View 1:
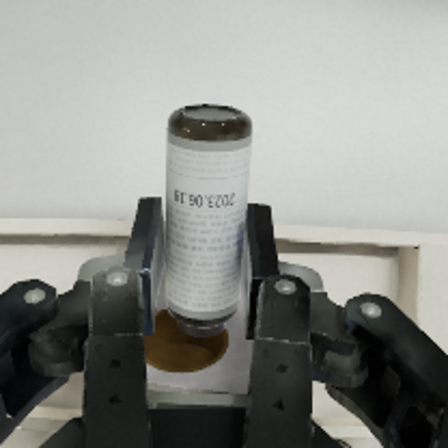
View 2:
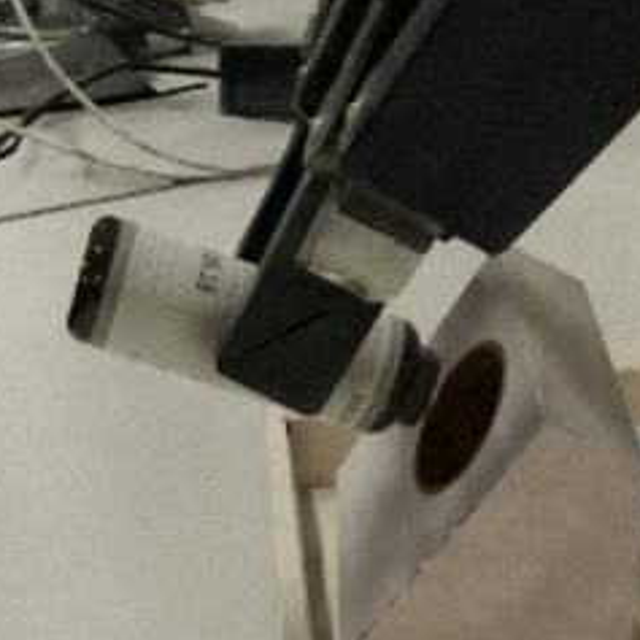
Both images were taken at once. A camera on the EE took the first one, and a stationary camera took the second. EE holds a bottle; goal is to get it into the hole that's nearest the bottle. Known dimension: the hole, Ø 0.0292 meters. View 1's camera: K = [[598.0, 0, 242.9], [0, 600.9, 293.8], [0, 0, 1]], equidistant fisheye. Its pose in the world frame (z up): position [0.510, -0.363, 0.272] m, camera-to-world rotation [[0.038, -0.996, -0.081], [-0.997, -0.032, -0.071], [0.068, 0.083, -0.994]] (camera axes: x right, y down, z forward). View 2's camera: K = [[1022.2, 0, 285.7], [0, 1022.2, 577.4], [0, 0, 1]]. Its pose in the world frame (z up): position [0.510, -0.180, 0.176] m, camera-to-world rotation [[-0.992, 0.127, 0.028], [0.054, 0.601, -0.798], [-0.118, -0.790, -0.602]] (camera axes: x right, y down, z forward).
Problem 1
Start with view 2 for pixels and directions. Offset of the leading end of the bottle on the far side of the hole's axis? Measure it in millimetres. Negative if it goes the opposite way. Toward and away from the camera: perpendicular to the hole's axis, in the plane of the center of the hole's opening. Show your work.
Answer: View 2: leading end at (421, 389), hole at (457, 418)
View 1: leading end at (201, 322), hole at (180, 338)
Let g be the gap along the axis, d the offset away from view 2's camera, and s the offset downward in view 2
s ≈ -2.3 mm
In view 2 it looks 8.9 mm out along the axis: 0.92 g + 0.39 d = 8.9
In view 1 it looks 6.8 mm across the axis (right is positive): 0.95 d - 0.31 s = 6.8
Solving: g = 7.0 mm, d = 6.4 mm
Answer: 6.4

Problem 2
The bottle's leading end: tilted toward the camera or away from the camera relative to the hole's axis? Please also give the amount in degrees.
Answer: toward, 2 degrees

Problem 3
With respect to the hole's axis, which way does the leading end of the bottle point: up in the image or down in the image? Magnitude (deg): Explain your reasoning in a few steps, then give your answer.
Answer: Leading end at (421, 389)
50 mm back along its center line: (180, 308)
If it were straight, that would be at (189, 285)
The difference has a component of 25.2 px down in the image
At about 5.52 px/mm, that's 25.2 / 5.52 = 4.6 mm
Its rear end leans asin(4.6 / 50) = 5° that way, so its leading end points up in the image
Answer: up, 5 degrees
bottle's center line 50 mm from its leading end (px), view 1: (207, 177)
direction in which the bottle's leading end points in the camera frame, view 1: [-0.07, 0.84, 0.53]
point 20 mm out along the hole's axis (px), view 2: (368, 378)
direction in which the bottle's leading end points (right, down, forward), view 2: [0.93, 0.25, 0.25]
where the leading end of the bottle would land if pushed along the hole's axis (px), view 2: (451, 402)
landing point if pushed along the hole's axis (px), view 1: (201, 338)
